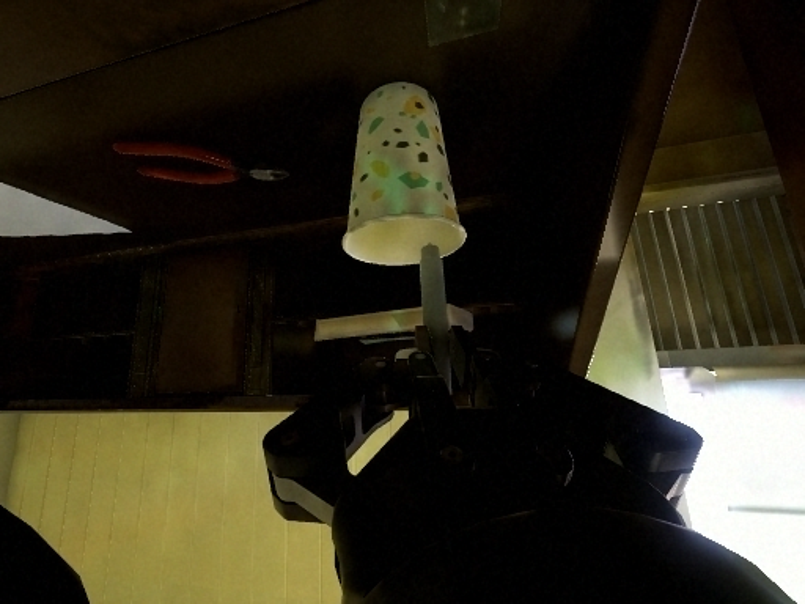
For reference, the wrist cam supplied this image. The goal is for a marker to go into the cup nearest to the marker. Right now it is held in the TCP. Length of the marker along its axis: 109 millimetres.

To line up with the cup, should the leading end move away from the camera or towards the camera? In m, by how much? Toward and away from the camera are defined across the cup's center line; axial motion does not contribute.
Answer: Hard to tell from this view: probably between 0.0100 m towards and 0.0030 m away. I'd look again from closer, or from another side.

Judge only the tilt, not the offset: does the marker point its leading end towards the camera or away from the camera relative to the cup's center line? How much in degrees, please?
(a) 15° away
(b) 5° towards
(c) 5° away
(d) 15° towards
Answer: a

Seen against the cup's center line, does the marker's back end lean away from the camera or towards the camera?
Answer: towards

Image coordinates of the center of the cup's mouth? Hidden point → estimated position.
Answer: [404, 245]

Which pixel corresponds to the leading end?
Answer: [429, 243]

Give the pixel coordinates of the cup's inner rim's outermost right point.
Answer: [462, 241]

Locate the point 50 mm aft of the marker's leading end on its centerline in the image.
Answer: [434, 306]

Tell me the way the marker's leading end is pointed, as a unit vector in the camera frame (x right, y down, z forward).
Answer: [-0.02, -0.91, 0.41]

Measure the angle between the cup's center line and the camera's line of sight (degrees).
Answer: 68°

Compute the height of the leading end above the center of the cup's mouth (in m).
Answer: 0.0001 m

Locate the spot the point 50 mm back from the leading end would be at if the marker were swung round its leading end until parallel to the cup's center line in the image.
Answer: [434, 311]

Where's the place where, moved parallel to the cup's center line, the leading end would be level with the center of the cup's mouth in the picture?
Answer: [429, 243]
